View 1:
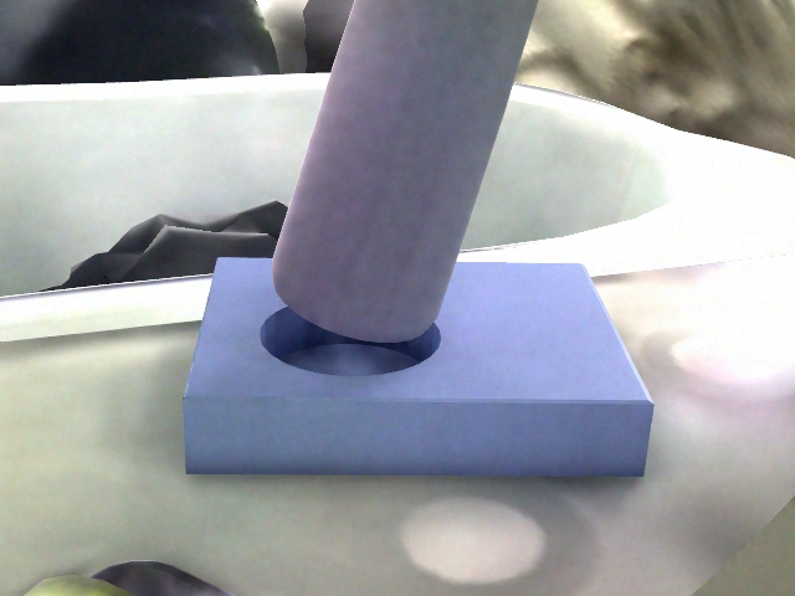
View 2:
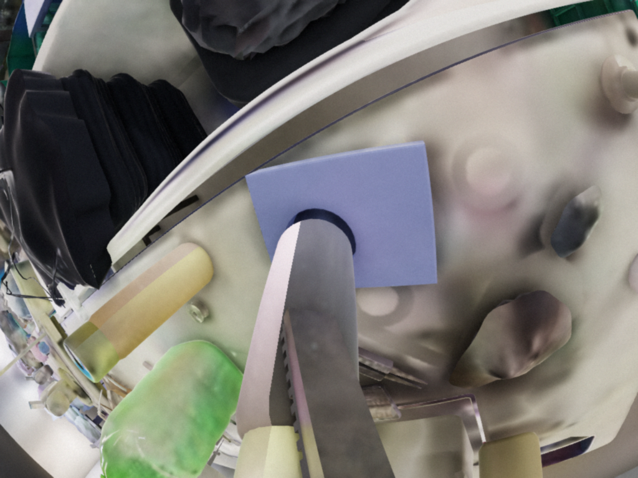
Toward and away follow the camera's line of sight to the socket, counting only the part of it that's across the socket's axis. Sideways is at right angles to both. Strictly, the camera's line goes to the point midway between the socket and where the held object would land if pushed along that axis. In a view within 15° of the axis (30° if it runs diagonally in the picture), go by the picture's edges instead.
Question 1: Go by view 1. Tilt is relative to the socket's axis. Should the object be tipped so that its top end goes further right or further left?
left

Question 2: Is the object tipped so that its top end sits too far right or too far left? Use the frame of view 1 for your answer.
right

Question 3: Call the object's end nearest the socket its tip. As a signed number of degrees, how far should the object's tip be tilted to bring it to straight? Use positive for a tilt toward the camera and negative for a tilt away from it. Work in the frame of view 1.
+3°

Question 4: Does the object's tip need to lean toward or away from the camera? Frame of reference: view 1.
It needs to lean toward the camera.
